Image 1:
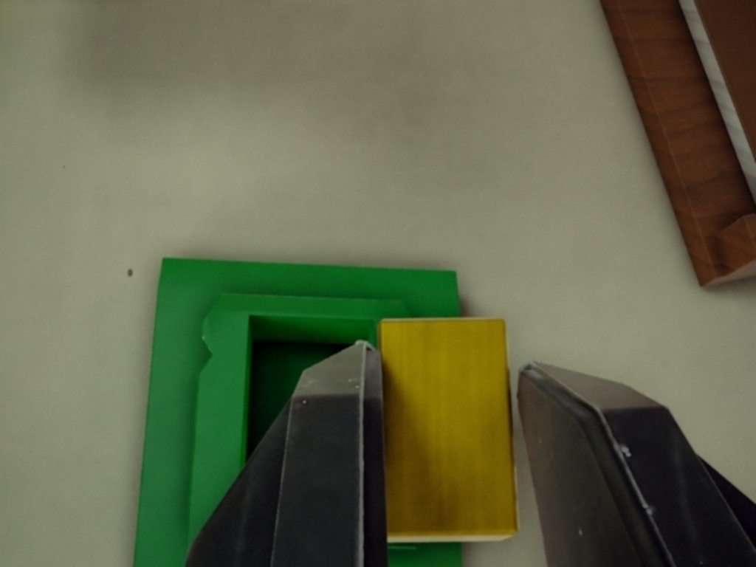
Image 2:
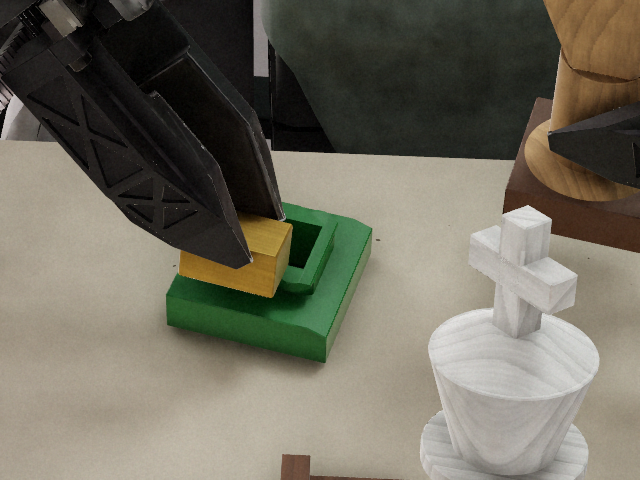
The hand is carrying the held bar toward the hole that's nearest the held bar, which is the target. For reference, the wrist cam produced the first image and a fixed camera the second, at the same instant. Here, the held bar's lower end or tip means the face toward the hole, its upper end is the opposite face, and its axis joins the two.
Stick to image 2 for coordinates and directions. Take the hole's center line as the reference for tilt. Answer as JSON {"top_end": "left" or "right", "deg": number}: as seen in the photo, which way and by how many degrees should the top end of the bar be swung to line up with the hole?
{"top_end": "left", "deg": 4.4}
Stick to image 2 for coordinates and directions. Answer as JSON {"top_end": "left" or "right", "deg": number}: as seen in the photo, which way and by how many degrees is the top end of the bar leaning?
{"top_end": "right", "deg": 4.4}
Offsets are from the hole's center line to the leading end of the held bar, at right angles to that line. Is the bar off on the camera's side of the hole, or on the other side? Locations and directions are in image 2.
the camera's side
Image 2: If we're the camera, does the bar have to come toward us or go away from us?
away from us
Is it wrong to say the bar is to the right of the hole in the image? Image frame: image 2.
Yes
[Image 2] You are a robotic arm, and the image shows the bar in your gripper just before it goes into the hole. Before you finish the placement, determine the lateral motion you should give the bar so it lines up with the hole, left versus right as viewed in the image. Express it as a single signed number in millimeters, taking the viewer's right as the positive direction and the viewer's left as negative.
+8.3 mm
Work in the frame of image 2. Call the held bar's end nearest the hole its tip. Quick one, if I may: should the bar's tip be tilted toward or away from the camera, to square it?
Away
